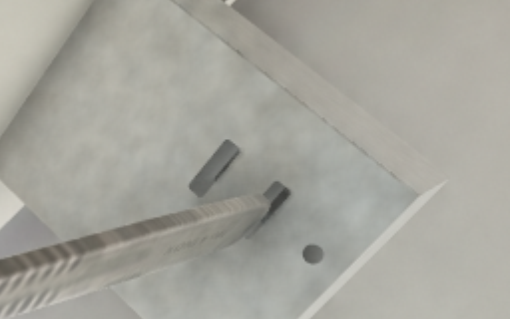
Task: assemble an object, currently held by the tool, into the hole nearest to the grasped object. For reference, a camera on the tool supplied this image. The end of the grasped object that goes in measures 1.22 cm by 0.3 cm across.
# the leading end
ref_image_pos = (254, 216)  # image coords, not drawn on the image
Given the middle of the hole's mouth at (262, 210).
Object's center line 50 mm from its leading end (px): (124, 254)
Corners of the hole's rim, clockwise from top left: (276, 179), (292, 192), (248, 241), (233, 227)
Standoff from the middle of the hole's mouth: 7 mm
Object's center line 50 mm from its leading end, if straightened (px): (153, 254)
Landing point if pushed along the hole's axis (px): (265, 212)
